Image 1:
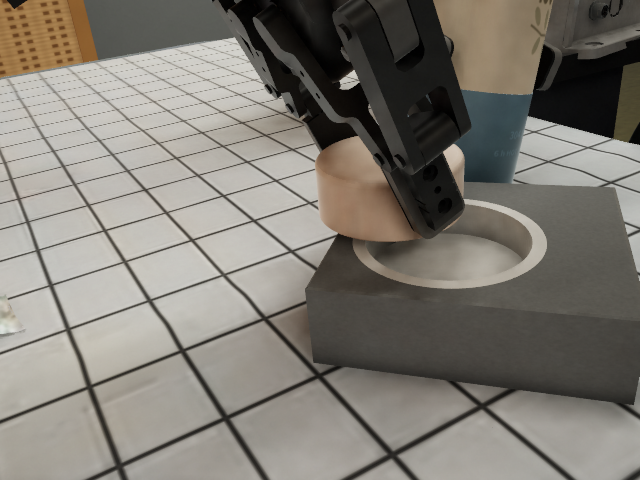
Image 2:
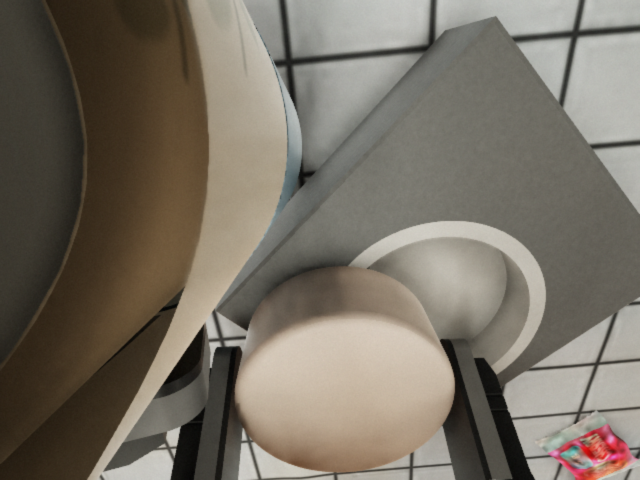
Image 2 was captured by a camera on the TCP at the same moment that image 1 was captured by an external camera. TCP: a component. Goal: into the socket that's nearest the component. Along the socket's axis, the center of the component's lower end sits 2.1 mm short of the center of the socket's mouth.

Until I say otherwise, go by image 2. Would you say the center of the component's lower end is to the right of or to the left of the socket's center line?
left

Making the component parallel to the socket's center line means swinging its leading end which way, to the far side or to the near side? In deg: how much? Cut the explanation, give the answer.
1° to the near side

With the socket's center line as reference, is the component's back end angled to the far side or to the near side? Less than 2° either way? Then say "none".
none

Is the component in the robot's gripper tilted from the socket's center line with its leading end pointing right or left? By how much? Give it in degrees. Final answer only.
0°

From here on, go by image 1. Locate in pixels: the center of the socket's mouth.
(446,237)

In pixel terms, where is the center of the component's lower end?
(389,208)

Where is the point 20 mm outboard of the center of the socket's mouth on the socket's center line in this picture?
(447,192)

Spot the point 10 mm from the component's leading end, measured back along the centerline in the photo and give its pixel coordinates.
(389,188)

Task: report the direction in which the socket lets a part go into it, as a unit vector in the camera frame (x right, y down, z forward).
[0.09, 0.88, 0.47]

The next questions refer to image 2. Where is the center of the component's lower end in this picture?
(338,344)

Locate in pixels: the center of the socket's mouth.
(432,322)

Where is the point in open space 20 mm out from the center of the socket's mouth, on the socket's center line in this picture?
(454,366)

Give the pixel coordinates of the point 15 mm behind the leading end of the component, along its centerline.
(342,377)

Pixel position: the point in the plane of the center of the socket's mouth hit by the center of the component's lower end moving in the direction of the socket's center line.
(338,339)

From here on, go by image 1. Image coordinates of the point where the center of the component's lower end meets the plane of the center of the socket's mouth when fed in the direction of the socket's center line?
(390,213)
